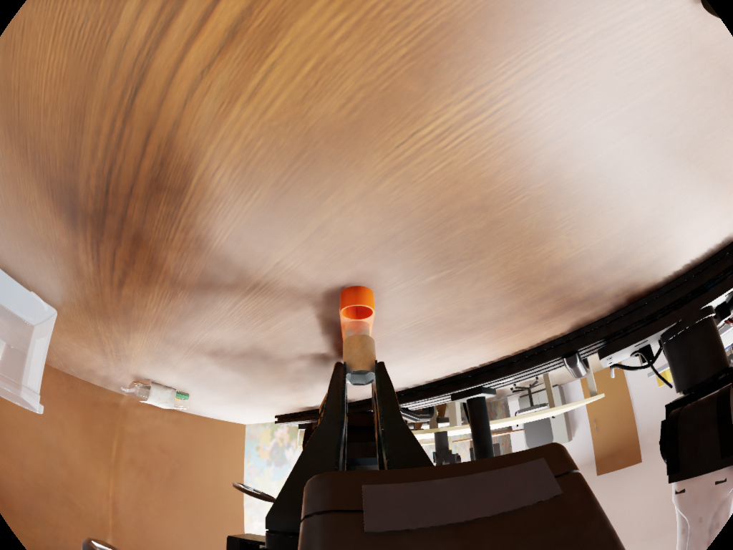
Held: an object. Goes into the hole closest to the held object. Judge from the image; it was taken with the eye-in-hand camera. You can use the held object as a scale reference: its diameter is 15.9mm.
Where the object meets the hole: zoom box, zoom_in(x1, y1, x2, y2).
zoom_in(320, 280, 440, 400)
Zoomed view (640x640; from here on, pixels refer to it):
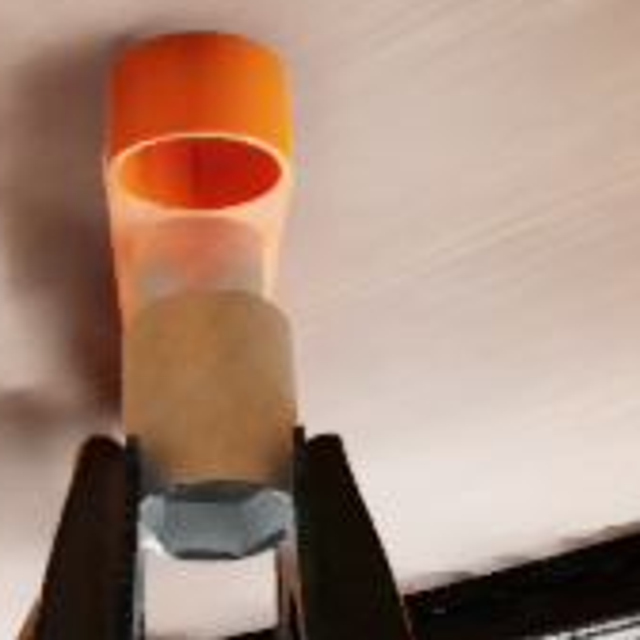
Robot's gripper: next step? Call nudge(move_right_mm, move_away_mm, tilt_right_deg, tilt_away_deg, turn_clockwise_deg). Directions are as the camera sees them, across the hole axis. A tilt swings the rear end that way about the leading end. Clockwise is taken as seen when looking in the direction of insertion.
nudge(-0.5, -0.3, -1, 14, 0)
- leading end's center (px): (207, 333)
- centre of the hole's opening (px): (199, 175)
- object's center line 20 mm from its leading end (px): (216, 518)
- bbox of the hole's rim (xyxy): [118, 137, 279, 210]
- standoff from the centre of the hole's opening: 16.7 mm
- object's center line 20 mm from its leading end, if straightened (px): (212, 539)
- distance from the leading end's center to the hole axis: 0.6 mm
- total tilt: 14.4°
